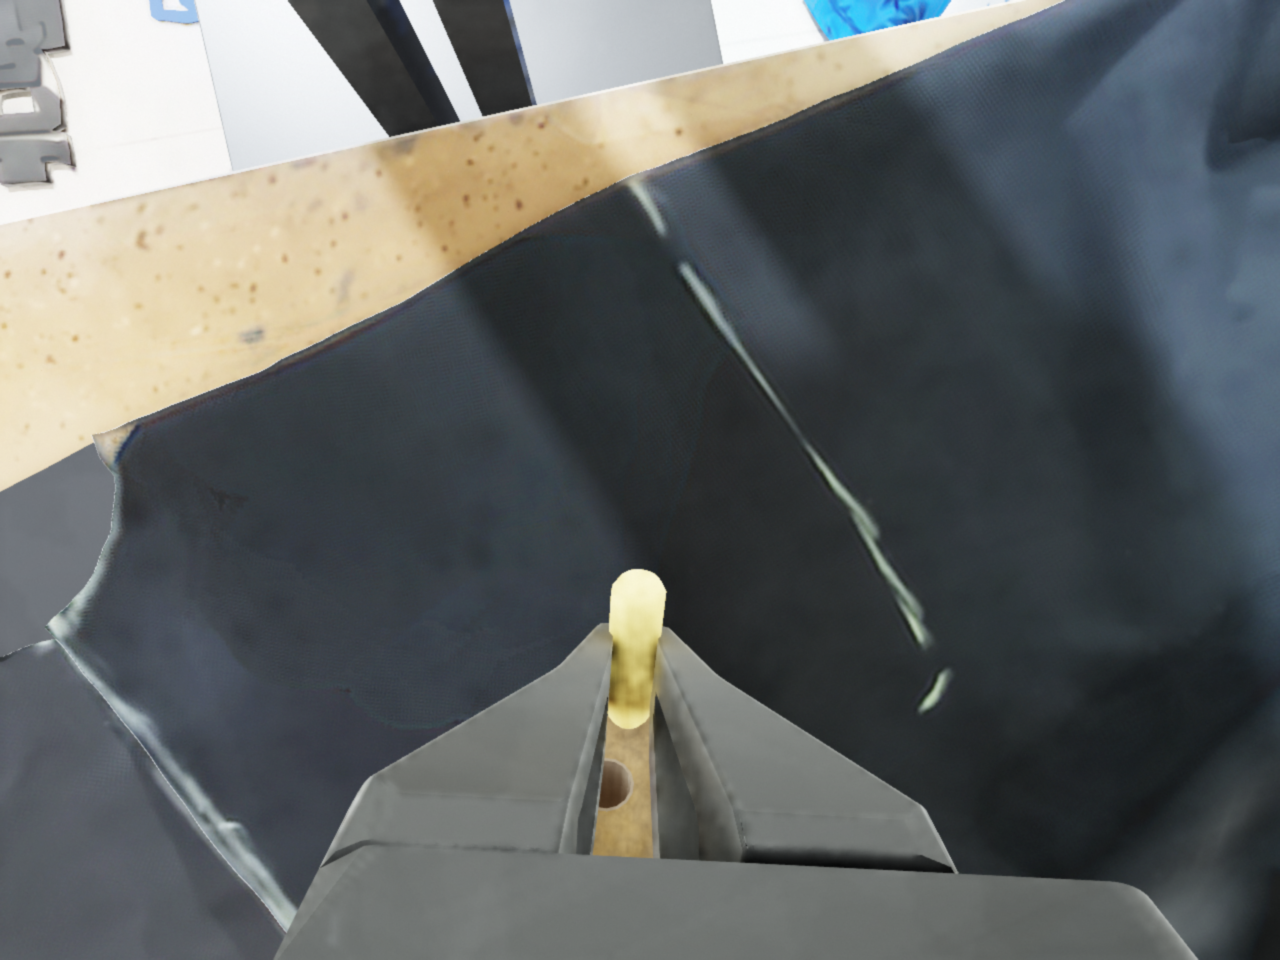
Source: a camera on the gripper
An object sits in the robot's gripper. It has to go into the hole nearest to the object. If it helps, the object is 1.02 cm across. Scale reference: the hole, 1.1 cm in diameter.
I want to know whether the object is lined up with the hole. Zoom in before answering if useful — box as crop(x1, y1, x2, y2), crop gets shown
crop(470, 610, 740, 880)
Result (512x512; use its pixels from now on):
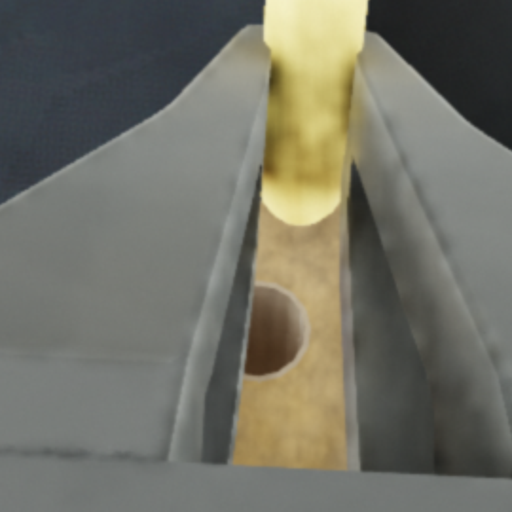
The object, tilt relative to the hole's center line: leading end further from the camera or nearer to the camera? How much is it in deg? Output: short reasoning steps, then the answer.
Leading end at (299, 202)
30 mm back along its center line: (315, 11)
If it were straight, that would be at (312, 12)
The difference has a component of 0.9 px further from the camera
At about 7.02 px/mm, that's 0.9 / 7.02 = 0.1 mm
Its tail end leans asin(0.1 / 30) = 0° that way
=> 0°
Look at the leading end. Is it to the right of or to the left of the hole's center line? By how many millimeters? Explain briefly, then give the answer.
Leading end at (299, 202), hole at (257, 329)
Gap along the axis ≈ 14.6 mm
Pushed straight in, it lands at (294, 280)
Its miss has a component of 34.0 px to the right
Scale that way ≈ 8.38 px/mm
Offset = 34.0 / 8.38 = 4.1 mm
=> Right, 4.1 mm
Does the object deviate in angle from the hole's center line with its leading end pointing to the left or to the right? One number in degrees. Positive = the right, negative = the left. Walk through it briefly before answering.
Leading end at (299, 202)
30 mm back along its center line: (315, 11)
If it were straight, that would be at (312, 12)
The difference has a component of 3.6 px to the right
At about 9.83 px/mm, that's 3.6 / 9.83 = 0.4 mm
Its tail end leans asin(0.4 / 30) = 1° that way, so its leading end points to the left
=> -1
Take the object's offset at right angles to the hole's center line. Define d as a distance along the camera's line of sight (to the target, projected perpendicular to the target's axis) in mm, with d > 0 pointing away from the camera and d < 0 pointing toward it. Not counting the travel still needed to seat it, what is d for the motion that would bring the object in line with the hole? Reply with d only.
-6.5
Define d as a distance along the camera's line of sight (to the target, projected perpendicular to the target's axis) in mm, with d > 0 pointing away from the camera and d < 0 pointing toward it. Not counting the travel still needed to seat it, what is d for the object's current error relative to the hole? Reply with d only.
6.5
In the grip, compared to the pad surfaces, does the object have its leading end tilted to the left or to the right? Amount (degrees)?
0°
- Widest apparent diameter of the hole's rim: 96 px
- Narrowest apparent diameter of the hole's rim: 89 px
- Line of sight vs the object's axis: 37°
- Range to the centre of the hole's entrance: 15.3 cm
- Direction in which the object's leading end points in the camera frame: [-0.07, 0.85, 0.52]
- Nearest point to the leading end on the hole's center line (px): (260, 251)
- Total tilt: 1°
